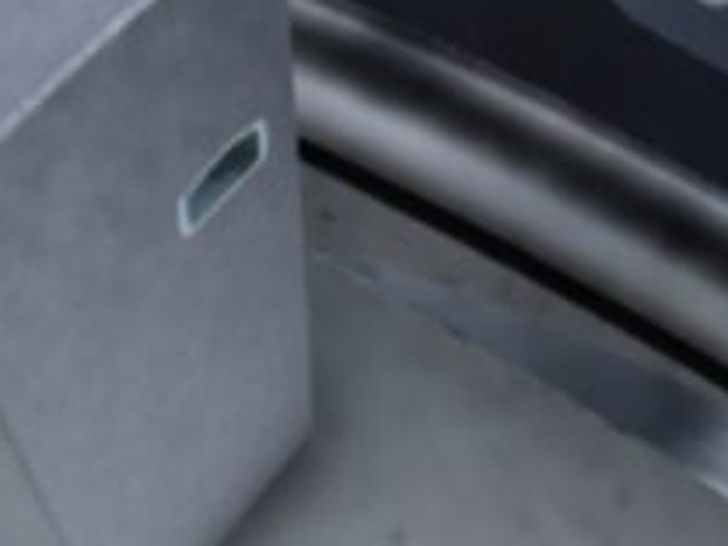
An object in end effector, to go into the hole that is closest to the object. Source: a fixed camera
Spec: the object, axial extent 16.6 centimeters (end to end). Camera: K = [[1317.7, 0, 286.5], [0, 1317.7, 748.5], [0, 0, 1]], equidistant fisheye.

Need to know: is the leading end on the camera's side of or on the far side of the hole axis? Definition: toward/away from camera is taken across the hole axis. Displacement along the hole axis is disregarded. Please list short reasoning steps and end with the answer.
Leading end at [312, 250], hole at [223, 174]
Gap along the axis ≈ 12.4 mm
Pushed straight in, it lands at [171, 173]
Its miss has a component of 45.7 px towards the camera
Scale that way ≈ 6.17 px/mm
Offset = 45.7 / 6.17 = 7.4 mm
Final answer: camera's side

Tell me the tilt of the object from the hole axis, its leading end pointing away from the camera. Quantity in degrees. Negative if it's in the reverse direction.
5
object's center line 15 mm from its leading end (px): [506, 334]
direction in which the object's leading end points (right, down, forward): [-0.82, -0.49, 0.30]
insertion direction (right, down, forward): [-0.80, -0.57, 0.19]
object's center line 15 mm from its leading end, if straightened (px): [498, 359]
